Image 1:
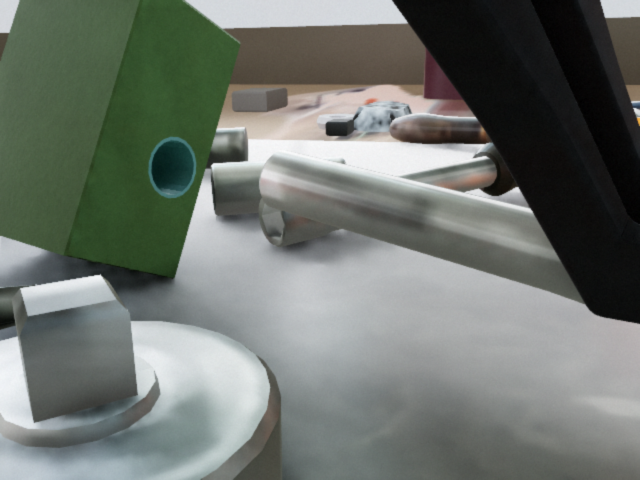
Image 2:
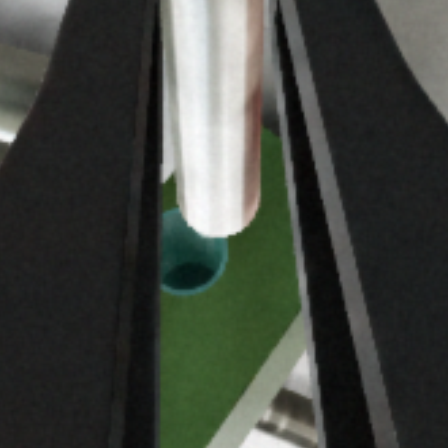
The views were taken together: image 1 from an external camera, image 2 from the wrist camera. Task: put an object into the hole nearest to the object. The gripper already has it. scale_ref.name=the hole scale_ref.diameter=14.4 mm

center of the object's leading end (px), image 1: (273, 177)
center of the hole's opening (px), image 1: (173, 167)
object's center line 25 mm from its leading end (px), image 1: (374, 204)
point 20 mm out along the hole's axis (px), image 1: (228, 175)
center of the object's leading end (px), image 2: (218, 200)
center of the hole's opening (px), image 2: (184, 250)
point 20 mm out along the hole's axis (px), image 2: (180, 215)
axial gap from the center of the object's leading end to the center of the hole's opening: 41 mm
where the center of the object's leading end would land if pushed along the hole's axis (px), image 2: (222, 275)
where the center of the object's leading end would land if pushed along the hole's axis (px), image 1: (148, 160)
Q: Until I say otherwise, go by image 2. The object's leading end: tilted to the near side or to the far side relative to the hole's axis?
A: near side
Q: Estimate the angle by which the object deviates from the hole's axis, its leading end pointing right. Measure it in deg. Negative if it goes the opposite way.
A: -0.7
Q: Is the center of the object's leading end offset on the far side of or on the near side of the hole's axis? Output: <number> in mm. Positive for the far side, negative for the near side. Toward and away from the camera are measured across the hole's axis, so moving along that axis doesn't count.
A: -5
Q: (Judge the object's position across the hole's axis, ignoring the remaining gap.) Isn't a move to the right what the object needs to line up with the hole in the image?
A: No
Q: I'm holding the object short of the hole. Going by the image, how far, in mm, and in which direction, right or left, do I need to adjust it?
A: 6 mm, left
